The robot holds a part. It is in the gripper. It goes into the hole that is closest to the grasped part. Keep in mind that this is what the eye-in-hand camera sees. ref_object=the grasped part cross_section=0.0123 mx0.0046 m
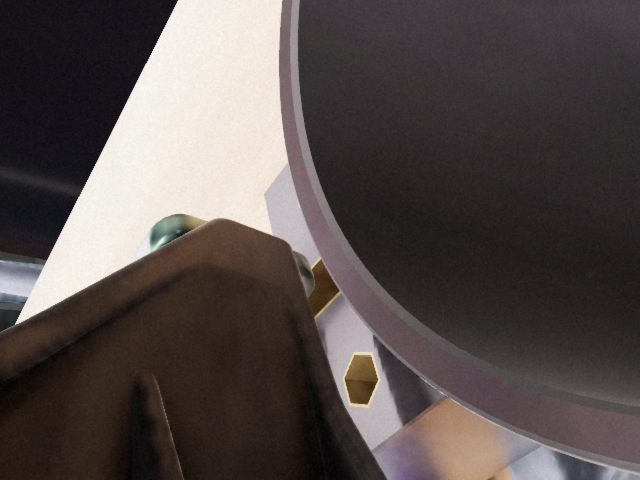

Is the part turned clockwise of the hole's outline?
No.

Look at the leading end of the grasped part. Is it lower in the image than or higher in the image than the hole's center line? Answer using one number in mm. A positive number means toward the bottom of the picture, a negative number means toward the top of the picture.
4.4

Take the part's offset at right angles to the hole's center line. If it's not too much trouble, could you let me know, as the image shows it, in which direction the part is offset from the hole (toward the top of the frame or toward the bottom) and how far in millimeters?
Toward the bottom of the frame, 4.4 mm

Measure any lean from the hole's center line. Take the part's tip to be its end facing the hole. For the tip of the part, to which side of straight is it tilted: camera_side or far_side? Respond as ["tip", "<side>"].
["tip", "far_side"]

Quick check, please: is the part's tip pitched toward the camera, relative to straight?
No

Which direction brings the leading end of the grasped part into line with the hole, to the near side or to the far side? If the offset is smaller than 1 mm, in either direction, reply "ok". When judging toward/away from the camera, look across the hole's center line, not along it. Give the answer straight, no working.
Far side

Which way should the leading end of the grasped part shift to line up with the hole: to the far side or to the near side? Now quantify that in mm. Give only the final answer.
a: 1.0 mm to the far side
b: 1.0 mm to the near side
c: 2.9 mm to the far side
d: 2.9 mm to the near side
c
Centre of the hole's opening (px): (332, 272)
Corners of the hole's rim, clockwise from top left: (353, 222), (366, 263), (311, 320), (301, 280)
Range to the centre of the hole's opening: 11.8 cm
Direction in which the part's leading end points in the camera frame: [0.78, 0.28, 0.55]
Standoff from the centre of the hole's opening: 6.9 mm
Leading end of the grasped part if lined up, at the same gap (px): (295, 265)
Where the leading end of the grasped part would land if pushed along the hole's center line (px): (337, 301)
